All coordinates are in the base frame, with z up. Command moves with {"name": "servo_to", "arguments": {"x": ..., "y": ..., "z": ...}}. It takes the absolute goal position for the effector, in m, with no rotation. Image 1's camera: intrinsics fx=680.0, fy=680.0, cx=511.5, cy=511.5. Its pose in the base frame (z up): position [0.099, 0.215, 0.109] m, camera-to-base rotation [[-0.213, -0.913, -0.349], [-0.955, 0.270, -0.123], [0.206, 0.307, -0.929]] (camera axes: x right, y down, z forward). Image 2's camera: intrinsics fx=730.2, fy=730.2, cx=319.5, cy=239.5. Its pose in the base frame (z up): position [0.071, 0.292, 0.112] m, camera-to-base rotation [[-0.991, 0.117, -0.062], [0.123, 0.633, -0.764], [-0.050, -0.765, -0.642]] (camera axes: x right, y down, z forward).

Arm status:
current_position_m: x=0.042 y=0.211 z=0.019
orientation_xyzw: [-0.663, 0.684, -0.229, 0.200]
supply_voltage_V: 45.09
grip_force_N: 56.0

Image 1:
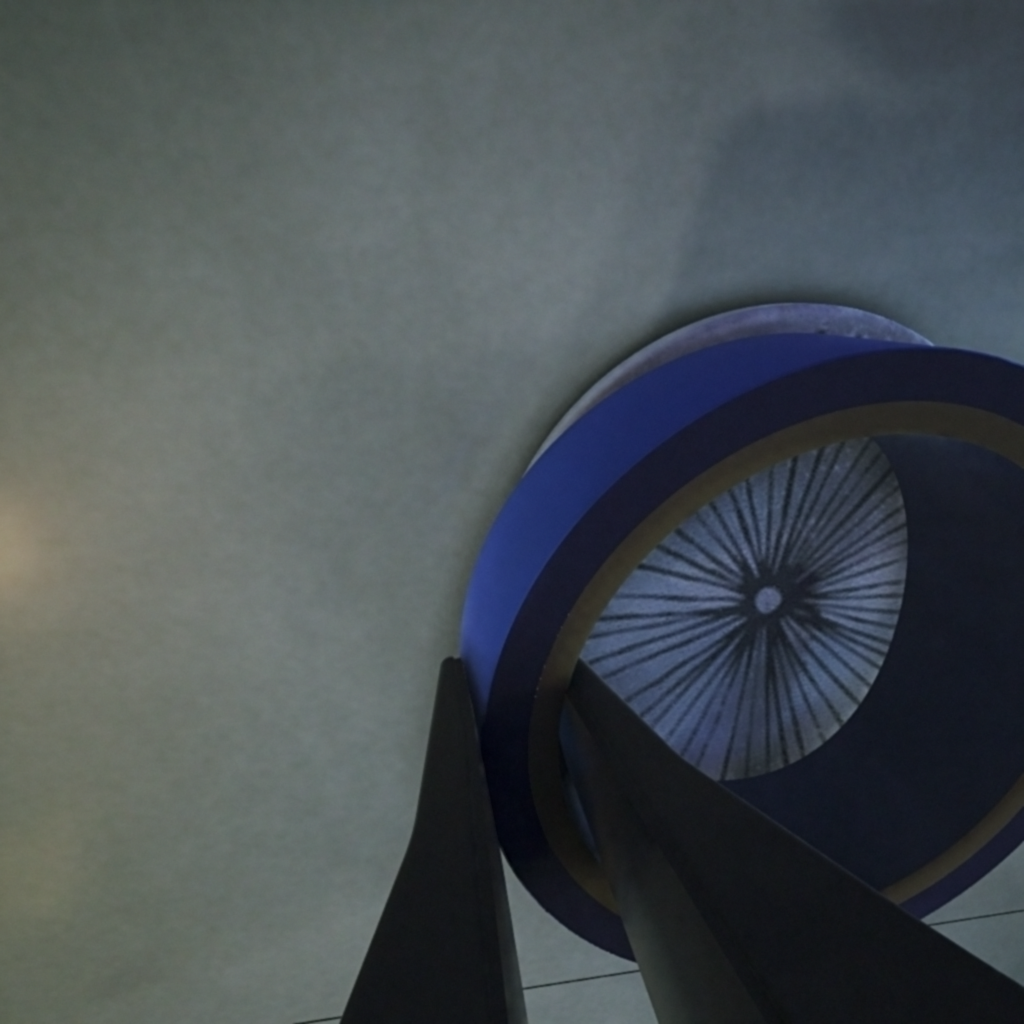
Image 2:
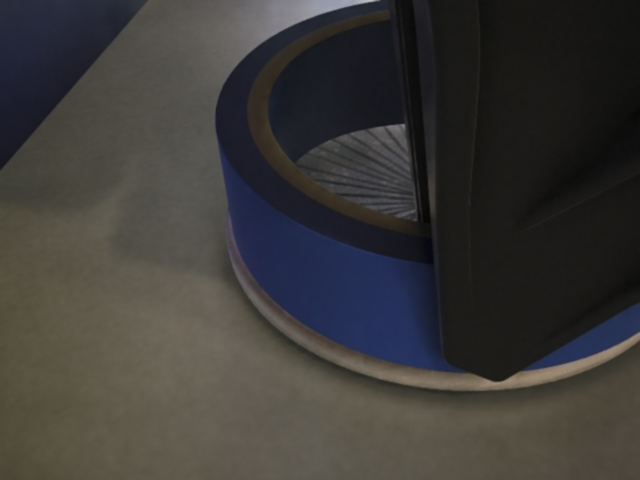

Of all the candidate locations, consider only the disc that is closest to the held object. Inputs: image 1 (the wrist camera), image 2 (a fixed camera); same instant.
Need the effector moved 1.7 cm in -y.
{"name": "servo_to", "arguments": {"x": 0.042, "y": 0.194, "z": 0.019}}

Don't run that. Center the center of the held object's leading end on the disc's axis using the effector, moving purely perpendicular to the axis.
{"name": "servo_to", "arguments": {"x": 0.040, "y": 0.202, "z": 0.019}}
